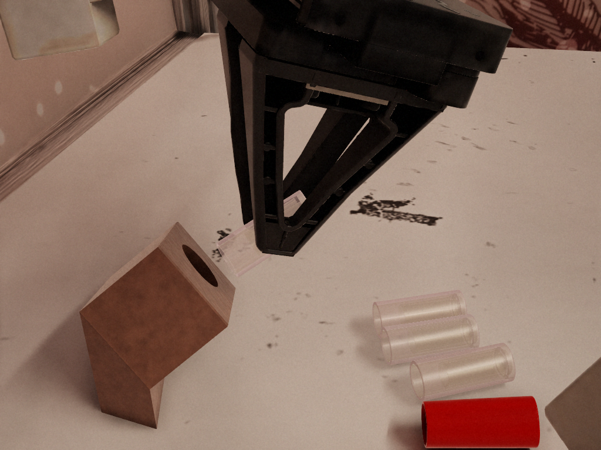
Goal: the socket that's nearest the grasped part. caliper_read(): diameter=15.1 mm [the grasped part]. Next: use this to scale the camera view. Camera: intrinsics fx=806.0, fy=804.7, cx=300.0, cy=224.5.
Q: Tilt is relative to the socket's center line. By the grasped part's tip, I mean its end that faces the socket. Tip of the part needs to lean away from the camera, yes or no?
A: Yes
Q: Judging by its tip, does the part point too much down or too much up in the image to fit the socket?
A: up
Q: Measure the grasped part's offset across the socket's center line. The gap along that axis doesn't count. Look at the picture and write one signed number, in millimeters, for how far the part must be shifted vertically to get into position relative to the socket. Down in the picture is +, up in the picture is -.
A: -4.8 mm
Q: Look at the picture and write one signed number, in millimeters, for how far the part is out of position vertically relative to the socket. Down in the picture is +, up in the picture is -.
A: +4.8 mm
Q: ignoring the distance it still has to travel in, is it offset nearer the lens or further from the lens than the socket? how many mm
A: nearer the lens, 11.4 mm
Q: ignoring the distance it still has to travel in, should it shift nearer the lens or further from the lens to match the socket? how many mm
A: further from the lens, 11.4 mm
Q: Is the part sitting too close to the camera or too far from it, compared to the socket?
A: Too close
